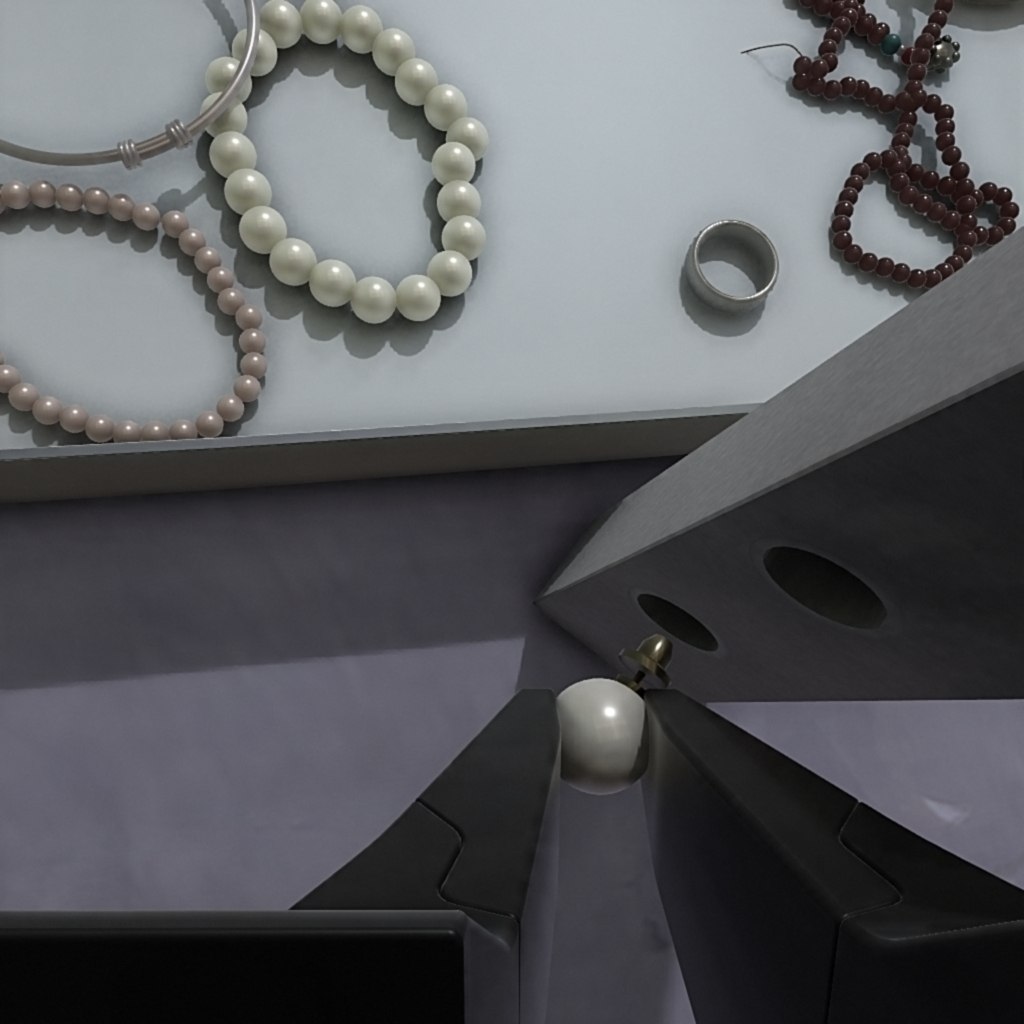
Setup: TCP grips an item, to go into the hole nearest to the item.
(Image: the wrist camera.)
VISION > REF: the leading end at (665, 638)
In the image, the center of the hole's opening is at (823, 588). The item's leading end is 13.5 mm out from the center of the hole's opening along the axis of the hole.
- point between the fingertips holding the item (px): (586, 731)
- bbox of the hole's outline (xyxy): [763, 546, 887, 628]
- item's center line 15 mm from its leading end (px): (594, 742)
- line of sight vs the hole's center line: 67 deg
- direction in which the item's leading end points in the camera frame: [0.59, -0.76, 0.28]
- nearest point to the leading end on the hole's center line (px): (763, 685)
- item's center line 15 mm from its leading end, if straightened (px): (595, 743)
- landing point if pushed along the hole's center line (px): (723, 551)

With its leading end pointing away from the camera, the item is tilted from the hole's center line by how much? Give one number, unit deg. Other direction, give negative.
0

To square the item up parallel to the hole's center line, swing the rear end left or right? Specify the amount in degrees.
1 deg right

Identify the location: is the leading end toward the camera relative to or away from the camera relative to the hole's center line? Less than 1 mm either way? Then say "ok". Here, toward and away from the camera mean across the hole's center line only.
away
